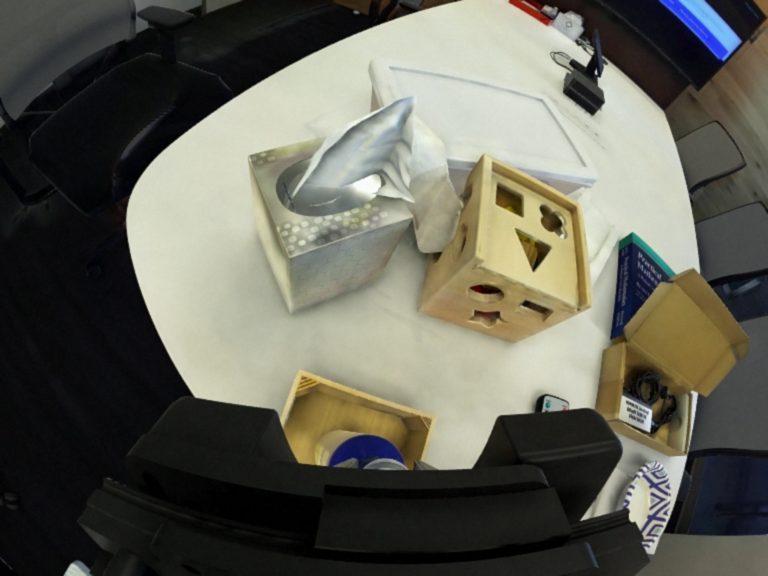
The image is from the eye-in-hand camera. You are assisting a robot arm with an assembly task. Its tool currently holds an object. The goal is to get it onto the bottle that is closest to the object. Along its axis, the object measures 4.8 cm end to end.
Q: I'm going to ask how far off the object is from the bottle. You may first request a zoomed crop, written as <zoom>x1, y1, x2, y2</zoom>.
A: <zoom>330, 420, 440, 530</zoom>
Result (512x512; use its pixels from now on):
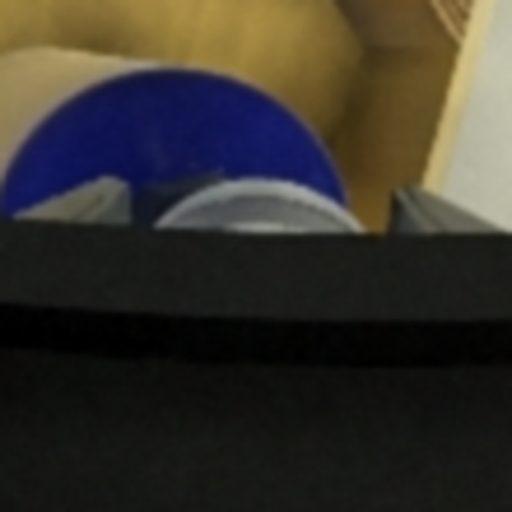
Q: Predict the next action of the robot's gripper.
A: Tilt the object's rear end 15° right, pivoting on its leading end. Then guide it straight on.
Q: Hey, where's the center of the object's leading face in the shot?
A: (258, 303)
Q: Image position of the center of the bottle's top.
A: (218, 275)
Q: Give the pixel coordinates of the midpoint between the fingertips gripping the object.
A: (248, 215)
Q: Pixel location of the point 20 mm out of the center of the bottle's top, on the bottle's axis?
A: (262, 302)
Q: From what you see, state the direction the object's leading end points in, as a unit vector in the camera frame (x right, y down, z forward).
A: [0.00, 0.40, 0.92]
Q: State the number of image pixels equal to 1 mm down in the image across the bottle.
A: 7.8
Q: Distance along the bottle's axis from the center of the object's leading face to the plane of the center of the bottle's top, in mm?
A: 17.6 mm
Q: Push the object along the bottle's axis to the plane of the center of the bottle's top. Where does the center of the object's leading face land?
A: (219, 279)
